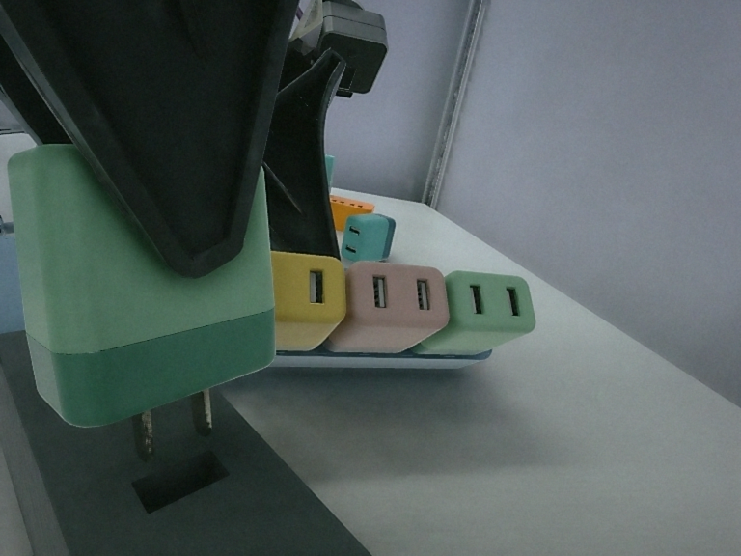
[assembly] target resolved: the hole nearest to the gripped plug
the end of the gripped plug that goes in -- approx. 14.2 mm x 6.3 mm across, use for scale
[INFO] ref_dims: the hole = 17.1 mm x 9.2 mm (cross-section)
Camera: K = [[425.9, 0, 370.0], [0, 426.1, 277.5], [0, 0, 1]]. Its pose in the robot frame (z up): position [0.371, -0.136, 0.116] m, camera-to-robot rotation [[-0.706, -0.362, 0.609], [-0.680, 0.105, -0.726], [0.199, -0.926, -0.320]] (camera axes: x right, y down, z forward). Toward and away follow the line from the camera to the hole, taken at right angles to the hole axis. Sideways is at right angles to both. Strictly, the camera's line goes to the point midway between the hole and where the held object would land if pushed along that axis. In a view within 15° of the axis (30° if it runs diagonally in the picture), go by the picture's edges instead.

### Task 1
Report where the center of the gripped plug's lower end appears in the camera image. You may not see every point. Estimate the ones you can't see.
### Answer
(175, 446)
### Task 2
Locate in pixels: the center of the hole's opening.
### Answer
(182, 478)
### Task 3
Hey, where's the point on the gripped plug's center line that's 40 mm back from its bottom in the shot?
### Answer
(158, 266)
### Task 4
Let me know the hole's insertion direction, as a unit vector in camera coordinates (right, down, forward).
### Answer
[-0.20, 0.93, 0.32]
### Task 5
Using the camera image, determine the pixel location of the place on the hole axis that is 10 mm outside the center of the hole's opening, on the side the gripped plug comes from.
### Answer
(185, 440)
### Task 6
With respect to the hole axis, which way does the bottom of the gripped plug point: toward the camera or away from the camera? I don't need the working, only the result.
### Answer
Toward
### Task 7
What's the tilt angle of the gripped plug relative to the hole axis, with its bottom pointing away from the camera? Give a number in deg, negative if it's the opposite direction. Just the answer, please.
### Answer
-12
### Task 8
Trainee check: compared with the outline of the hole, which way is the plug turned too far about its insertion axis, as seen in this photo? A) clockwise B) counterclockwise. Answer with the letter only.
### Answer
B
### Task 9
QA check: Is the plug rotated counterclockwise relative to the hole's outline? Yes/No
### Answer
Yes
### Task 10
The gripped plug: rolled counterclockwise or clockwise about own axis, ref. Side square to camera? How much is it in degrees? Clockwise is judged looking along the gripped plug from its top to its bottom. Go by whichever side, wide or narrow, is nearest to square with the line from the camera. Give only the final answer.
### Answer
Counterclockwise, 23°
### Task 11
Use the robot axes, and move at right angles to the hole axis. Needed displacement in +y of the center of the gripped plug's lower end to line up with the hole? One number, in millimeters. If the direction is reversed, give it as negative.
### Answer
1.2
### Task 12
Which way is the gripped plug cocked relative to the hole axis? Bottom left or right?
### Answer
Right
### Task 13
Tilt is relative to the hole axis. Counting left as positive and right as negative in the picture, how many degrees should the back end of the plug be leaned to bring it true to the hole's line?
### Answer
-8°
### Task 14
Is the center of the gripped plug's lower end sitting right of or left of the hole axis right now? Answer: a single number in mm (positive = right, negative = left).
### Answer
-1.7
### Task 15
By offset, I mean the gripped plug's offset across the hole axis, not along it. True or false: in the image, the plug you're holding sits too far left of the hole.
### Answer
True
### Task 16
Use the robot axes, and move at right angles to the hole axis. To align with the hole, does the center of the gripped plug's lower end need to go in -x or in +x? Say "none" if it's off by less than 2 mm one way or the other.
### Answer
-x
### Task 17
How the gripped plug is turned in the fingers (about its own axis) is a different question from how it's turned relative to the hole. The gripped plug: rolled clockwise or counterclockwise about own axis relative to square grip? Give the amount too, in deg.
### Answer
Counterclockwise, 9°
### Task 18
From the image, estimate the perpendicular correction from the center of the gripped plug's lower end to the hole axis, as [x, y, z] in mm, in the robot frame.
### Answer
[-6.4, 1.2, 0.0]
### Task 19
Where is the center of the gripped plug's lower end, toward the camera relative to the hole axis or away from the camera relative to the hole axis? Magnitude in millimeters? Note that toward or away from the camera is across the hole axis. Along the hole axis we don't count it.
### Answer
Away, 6.3 mm
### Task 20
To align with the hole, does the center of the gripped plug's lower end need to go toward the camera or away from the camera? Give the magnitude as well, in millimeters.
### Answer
Toward, 6.3 mm
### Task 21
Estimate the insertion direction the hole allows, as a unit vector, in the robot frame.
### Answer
[0.00, 0.00, -1.00]
